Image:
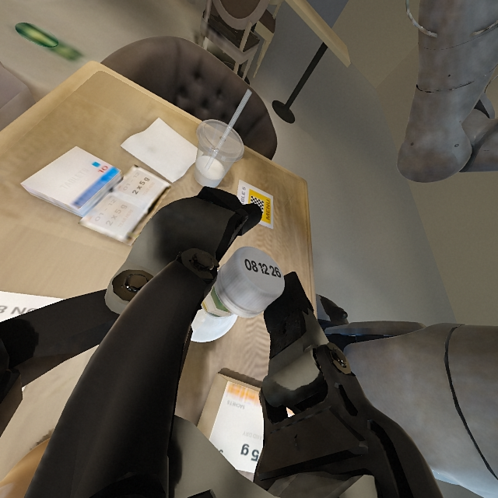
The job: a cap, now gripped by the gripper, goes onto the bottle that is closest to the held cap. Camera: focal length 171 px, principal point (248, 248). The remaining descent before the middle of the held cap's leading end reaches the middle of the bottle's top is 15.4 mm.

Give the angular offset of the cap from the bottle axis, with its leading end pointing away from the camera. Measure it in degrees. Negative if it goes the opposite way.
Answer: -16.1

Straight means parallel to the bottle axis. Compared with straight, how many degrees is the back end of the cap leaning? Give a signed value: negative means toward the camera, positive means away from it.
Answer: +16.1°

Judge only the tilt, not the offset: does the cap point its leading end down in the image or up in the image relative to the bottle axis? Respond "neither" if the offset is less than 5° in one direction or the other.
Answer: down

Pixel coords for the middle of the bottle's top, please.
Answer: (229, 293)

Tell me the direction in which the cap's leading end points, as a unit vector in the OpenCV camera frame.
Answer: [-0.53, 0.65, 0.55]

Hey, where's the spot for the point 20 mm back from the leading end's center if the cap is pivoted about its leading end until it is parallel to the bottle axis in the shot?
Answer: (258, 283)
